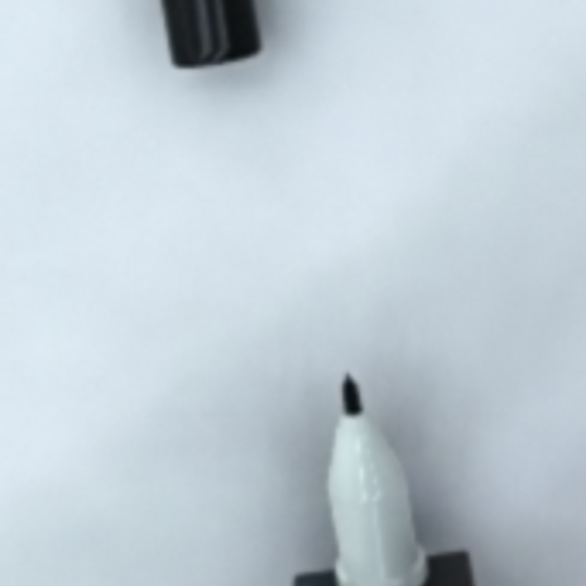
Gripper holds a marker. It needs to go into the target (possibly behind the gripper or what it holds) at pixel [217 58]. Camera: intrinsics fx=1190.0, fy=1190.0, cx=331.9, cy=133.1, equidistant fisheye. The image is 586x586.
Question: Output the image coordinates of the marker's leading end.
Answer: (346, 371)
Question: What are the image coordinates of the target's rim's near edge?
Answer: (217, 64)
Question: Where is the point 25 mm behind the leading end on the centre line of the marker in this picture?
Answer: (379, 556)
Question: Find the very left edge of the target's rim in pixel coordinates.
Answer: (178, 65)
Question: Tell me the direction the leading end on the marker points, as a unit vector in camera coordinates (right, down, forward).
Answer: [-0.16, -0.95, -0.28]
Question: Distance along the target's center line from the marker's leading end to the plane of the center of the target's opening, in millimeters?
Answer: 34 mm
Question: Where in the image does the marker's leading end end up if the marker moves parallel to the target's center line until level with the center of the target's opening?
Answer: (296, 60)
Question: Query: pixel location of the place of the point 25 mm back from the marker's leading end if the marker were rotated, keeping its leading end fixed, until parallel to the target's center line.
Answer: (378, 564)
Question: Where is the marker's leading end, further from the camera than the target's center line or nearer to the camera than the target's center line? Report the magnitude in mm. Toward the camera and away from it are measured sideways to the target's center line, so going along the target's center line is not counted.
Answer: Can't tell exactly from this view: probably between 16 mm nearer and 5 mm nearer. I'd look again from closer, or from another side.
